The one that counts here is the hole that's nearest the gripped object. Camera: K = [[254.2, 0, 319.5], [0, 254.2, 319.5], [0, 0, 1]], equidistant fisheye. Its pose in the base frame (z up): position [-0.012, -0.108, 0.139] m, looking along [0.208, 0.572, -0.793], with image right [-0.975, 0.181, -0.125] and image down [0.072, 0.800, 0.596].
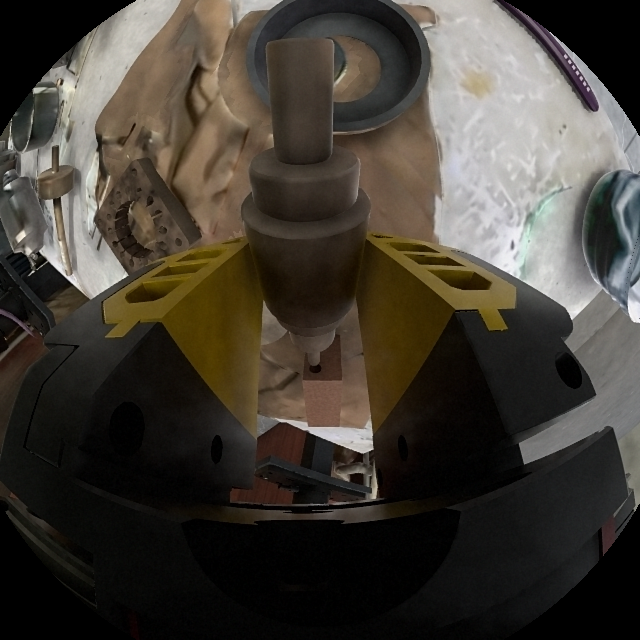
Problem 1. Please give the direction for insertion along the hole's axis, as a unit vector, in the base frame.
[0.16, 0.99, 0.00]
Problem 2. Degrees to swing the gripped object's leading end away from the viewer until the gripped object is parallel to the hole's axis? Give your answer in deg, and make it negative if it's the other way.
-20
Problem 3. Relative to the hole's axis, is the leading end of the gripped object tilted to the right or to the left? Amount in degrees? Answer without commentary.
0°
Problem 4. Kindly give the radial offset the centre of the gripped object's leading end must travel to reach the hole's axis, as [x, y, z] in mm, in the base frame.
[-0.7, 0.1, 1.4]
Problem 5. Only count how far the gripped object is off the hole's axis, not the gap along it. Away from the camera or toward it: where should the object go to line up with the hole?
Toward it
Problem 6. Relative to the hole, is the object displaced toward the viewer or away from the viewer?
Away from the viewer
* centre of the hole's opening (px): (315, 368)
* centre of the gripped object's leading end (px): (314, 360)
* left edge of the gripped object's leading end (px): (308, 361)
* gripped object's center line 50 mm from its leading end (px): (311, 312)
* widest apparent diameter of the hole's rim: 13 px
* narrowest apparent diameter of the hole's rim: 9 px
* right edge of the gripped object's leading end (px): (319, 360)
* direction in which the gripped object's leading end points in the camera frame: [0.00, 0.55, 0.84]
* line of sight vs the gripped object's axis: 24°
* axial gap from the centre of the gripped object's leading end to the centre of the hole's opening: 5 mm
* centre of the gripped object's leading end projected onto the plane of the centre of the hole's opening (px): (314, 366)
